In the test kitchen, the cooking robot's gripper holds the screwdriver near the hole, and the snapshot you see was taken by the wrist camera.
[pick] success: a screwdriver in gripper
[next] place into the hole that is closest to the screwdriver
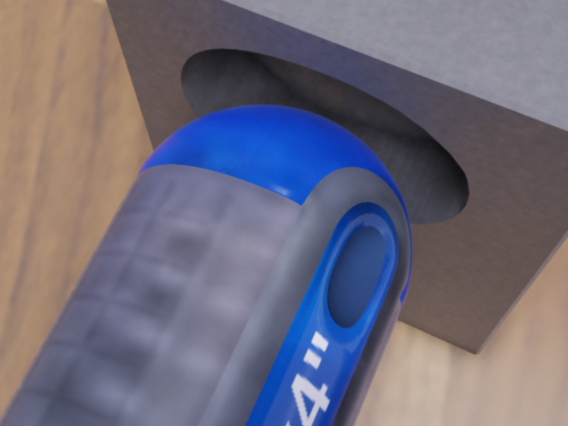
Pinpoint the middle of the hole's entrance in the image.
[318, 142]
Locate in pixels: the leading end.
[317, 139]
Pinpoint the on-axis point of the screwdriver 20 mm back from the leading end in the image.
[248, 280]
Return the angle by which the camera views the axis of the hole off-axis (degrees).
68
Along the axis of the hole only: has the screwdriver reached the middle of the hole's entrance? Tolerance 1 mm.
yes
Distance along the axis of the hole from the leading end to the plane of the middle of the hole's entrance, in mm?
0 mm
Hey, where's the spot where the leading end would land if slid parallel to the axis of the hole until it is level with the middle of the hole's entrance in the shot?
[318, 136]
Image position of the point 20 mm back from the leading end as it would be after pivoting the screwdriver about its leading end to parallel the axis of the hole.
[246, 285]
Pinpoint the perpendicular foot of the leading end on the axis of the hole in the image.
[317, 145]
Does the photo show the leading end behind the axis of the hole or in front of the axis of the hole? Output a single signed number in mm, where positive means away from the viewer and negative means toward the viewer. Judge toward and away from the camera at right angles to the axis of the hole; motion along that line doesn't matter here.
-2
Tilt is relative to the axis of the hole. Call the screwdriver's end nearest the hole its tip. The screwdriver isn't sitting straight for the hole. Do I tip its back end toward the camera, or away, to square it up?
Away
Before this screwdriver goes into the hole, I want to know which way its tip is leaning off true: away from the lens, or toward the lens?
Away from the lens
